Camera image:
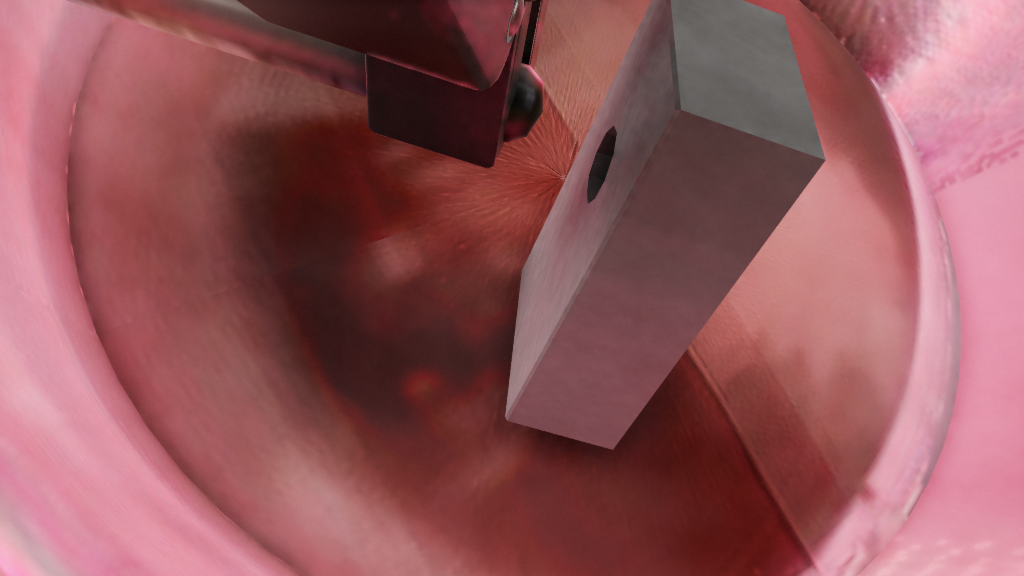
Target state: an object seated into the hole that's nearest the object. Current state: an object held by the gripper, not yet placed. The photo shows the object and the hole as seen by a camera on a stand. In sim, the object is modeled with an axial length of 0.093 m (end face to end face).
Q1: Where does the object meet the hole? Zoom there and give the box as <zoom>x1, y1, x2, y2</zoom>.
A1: <zoom>190, 0, 730, 540</zoom>
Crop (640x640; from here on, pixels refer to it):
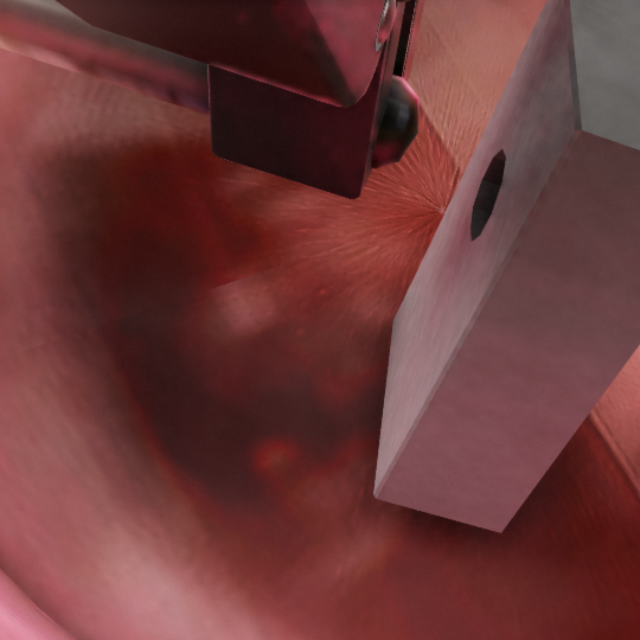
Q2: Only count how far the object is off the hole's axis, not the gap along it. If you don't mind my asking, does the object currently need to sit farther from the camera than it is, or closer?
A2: farther
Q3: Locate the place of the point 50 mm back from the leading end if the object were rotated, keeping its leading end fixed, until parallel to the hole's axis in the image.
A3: [58, 11]
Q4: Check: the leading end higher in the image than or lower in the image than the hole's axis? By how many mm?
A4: Higher, 5 mm
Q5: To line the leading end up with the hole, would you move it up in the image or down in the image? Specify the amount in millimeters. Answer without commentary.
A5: Down, 5 mm
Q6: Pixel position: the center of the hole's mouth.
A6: [486, 195]
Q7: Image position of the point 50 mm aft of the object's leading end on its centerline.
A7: [81, 25]
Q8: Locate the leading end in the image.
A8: [417, 132]
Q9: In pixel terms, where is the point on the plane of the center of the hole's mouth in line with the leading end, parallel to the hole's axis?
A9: [507, 163]
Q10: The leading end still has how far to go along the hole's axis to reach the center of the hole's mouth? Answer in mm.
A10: 13 mm
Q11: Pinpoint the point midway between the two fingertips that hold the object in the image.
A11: [320, 114]
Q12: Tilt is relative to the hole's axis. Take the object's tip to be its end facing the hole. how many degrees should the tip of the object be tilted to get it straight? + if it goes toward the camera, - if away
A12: -13°
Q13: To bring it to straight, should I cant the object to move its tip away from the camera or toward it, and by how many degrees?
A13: Tip away from the camera, 13°
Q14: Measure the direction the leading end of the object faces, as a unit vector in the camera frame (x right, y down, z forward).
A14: [0.95, 0.32, -0.06]
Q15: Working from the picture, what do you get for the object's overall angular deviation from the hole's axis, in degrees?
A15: 13 degrees
